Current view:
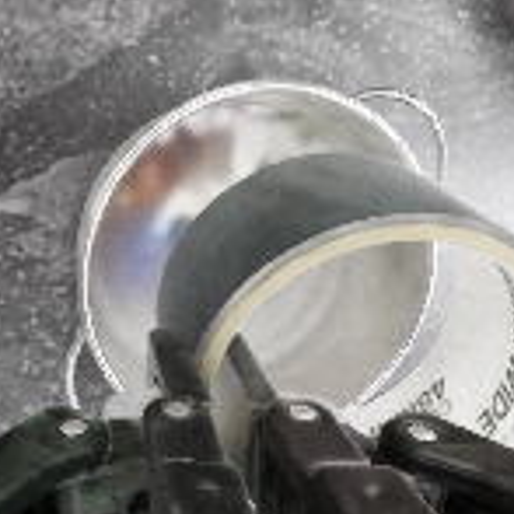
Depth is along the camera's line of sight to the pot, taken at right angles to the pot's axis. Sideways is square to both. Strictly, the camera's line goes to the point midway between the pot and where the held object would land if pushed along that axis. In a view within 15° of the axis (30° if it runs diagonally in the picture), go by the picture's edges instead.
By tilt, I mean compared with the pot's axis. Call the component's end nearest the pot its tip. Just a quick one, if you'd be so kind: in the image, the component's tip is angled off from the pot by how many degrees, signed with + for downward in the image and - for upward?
-13°
